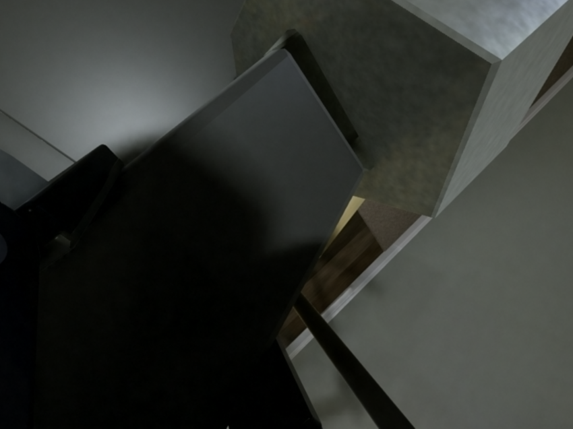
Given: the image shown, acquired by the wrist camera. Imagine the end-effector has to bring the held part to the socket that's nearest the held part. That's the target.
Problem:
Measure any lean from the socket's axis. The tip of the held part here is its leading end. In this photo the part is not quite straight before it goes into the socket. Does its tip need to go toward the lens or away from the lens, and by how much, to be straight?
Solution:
Toward the lens, 18.1°
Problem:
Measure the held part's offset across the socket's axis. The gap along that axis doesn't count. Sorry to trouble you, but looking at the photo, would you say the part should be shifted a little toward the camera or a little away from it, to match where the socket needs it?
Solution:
toward
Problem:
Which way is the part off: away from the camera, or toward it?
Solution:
away
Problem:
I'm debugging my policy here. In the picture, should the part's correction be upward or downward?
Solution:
Upward
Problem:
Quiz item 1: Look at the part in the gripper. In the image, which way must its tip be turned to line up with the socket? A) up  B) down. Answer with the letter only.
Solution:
B
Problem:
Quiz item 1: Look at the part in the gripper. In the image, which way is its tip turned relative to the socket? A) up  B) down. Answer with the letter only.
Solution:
A
